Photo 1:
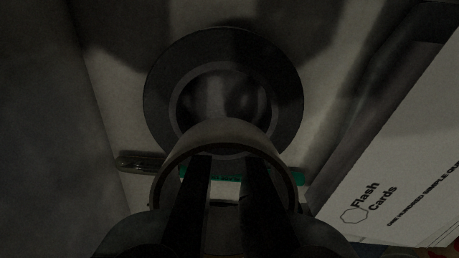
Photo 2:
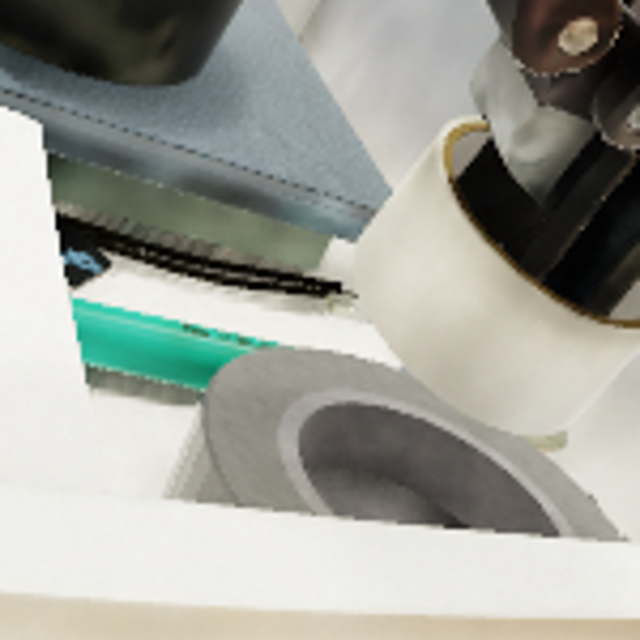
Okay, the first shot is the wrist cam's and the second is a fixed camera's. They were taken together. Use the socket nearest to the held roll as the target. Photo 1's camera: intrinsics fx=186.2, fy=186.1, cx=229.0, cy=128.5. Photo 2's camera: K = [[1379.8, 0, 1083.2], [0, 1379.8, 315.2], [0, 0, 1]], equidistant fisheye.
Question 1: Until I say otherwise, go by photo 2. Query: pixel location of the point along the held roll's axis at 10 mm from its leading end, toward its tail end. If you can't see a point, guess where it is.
(507, 280)

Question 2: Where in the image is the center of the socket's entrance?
(434, 497)

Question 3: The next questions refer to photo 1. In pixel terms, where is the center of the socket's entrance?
(223, 117)

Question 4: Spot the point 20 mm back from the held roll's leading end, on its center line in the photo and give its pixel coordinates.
(224, 201)

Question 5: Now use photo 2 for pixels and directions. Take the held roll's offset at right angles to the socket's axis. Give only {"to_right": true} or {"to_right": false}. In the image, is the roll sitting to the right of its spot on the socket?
{"to_right": false}

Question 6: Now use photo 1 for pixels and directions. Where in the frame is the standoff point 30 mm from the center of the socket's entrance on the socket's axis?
(222, 154)

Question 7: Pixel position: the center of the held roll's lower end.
(224, 168)

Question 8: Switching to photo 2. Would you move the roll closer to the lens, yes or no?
Yes

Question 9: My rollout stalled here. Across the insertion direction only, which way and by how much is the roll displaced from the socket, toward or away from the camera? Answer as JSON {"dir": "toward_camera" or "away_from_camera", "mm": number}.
{"dir": "away_from_camera", "mm": 6.7}

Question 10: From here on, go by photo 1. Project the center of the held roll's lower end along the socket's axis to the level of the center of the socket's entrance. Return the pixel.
(225, 135)

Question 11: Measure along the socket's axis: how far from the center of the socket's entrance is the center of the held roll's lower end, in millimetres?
26.1 mm

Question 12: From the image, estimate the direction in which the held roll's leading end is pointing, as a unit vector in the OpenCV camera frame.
[-0.03, -0.31, 0.95]

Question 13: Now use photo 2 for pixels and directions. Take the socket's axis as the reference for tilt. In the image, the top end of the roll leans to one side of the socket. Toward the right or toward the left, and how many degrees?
Toward the right, 9°

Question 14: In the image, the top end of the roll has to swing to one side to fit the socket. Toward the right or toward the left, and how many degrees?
Toward the left, 9°

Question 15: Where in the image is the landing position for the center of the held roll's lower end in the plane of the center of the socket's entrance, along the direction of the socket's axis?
(400, 454)

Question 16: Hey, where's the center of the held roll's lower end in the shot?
(471, 323)

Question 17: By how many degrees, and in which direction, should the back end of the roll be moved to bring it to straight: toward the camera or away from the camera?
9°, away from the camera

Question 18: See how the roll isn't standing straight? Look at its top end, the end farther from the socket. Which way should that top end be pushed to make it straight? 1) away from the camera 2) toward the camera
1

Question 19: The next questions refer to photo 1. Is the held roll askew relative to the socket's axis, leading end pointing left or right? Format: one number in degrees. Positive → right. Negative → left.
-1
